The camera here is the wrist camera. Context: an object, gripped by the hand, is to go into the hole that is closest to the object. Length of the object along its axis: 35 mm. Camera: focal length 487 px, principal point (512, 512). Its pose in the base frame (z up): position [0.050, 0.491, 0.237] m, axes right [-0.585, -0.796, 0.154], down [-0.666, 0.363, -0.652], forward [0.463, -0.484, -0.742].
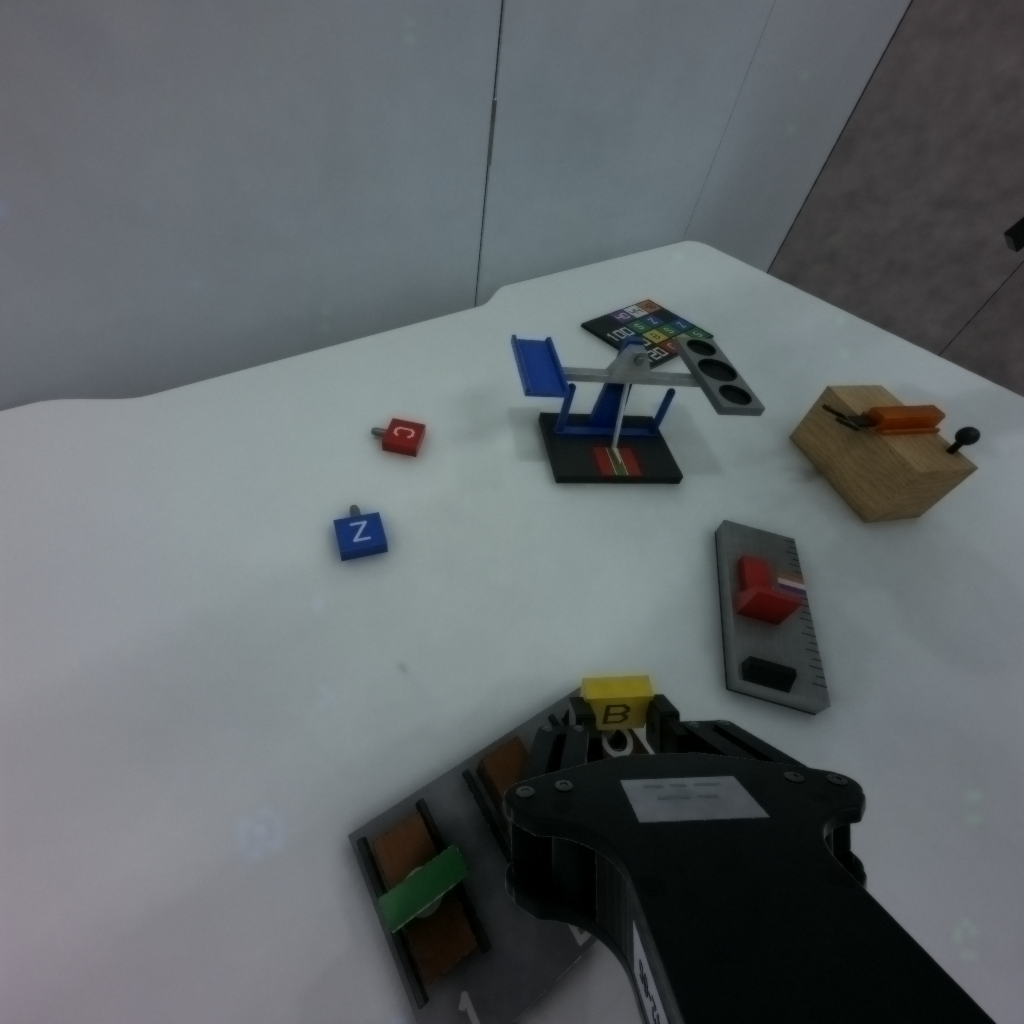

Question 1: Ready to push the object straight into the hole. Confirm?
Not yet. Tilt the object's back end 8.9 degrees right and 10.7 degrees down in the image, pivoting on its leading end. Move the object 4.8 mm right and 2.3 mm down in the image. Then slide it straight in.
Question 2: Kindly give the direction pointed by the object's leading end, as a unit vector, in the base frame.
[-0.24, -0.01, -0.97]
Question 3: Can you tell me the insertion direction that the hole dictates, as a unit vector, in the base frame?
[0.00, 0.00, -1.00]
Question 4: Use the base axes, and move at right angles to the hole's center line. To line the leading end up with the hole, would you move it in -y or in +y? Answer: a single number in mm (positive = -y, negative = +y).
2.5
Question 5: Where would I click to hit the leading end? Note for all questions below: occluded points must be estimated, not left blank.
(607, 732)
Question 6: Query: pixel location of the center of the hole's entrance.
(617, 740)
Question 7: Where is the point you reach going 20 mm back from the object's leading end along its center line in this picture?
(613, 707)
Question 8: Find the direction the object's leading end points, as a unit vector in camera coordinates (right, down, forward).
[0.00, 0.79, 0.62]
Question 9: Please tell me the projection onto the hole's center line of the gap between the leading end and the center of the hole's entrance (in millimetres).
2.0
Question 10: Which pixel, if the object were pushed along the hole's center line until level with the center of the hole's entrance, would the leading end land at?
(605, 734)
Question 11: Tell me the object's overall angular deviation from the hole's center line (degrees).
14.0
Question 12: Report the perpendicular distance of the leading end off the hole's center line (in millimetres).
5.3
